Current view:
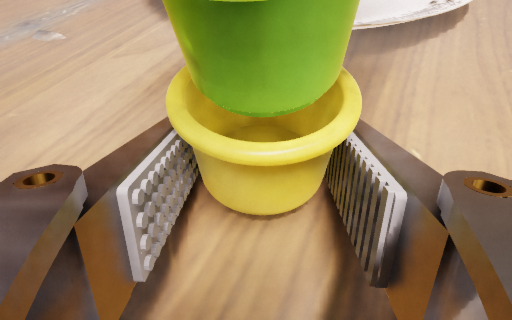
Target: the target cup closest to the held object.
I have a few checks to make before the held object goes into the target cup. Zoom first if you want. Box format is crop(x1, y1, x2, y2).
crop(90, 0, 390, 300)
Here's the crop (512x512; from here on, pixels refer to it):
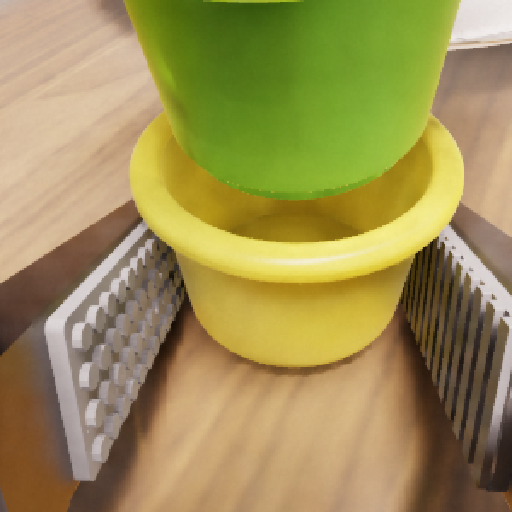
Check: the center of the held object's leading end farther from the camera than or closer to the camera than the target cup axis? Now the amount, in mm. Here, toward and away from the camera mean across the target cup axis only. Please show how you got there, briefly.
Bottom at (299, 117), target cup at (296, 145)
Gap along the axis ≈ 4.7 mm
Pushed straight in, it lands at (298, 143)
Its miss has a component of 2.3 px farther from the camera
Scale that way ≈ 3.4 px/mm
Offset = 2.3 / 3.4 = 0.7 mm
=> Farther, 0.7 mm
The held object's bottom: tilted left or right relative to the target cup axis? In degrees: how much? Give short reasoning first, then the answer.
Bottom at (299, 117)
10 mm back along its center line: (296, 60)
If it were straight, that would be at (300, 55)
The difference has a component of 3.9 px left
At about 6.92 px/mm, that's 3.9 / 6.92 = 0.6 mm
Its rear end leans asin(0.6 / 10) = 3° that way, so its bottom points right
=> Right, 3 degrees
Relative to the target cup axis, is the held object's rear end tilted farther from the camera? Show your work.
If it were straight, the held object would be seen about 60° from end-on
It's seen about 52° from end-on
Its rear end leans 60 - 52 = 8° closer to the camera, so its bottom points farther from the camera
=> No
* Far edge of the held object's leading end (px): (299, 52)
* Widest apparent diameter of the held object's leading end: 230 px
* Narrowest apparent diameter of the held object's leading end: 147 px
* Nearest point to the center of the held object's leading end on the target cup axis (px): (296, 119)
